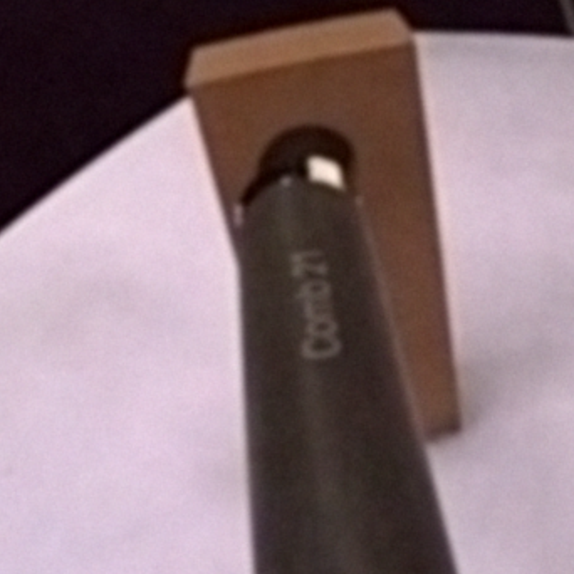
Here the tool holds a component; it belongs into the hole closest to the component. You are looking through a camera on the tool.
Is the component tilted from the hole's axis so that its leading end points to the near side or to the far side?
Near side
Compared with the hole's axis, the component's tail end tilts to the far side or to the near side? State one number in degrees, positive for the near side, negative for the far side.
-5
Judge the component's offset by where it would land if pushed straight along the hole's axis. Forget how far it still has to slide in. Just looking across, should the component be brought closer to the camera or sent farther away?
farther away
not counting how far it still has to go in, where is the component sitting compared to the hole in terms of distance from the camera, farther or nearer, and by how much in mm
nearer, 7.2 mm
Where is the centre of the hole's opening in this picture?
[307, 171]
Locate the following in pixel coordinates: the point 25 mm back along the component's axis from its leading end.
[311, 294]
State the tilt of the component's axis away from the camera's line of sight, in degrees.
28 degrees
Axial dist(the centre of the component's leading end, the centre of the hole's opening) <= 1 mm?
No
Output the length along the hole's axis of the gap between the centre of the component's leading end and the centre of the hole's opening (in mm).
33.6 mm
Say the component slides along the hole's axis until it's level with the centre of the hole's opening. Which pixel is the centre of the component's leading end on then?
[289, 139]
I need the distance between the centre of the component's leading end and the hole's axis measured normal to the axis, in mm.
7.6 mm
